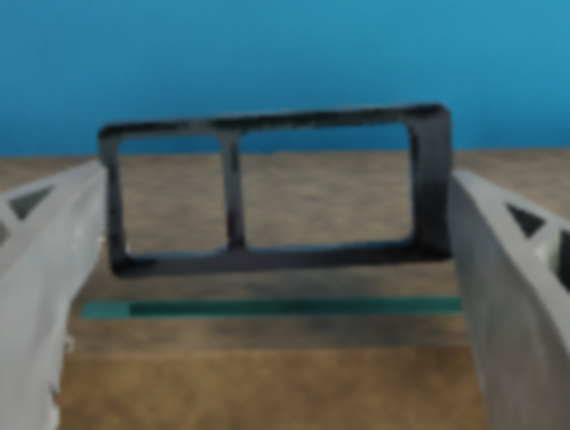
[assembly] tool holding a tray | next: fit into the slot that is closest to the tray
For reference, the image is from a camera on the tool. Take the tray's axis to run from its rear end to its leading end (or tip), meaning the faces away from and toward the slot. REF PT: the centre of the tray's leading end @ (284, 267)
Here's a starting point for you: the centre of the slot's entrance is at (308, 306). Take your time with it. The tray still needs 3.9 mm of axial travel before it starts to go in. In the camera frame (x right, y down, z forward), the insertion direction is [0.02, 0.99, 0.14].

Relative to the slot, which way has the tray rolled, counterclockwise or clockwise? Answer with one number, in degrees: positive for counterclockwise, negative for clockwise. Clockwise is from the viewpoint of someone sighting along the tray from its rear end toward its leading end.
+6
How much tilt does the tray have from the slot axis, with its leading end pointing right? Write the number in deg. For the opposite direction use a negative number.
0
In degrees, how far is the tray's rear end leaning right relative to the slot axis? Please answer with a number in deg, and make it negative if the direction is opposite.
0
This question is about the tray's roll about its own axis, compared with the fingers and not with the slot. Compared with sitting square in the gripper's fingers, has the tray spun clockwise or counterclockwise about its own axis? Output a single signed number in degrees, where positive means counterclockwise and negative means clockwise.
+7
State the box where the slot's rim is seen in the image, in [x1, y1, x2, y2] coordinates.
[126, 297, 491, 316]
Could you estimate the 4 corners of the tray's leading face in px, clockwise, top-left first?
(110, 273), (451, 255), (455, 261), (110, 279)
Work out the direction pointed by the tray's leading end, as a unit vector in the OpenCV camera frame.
[0.01, 0.99, 0.12]
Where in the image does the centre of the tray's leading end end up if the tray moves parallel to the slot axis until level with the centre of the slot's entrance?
(284, 309)
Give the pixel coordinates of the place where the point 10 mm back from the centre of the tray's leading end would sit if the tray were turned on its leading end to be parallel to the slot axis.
(282, 158)
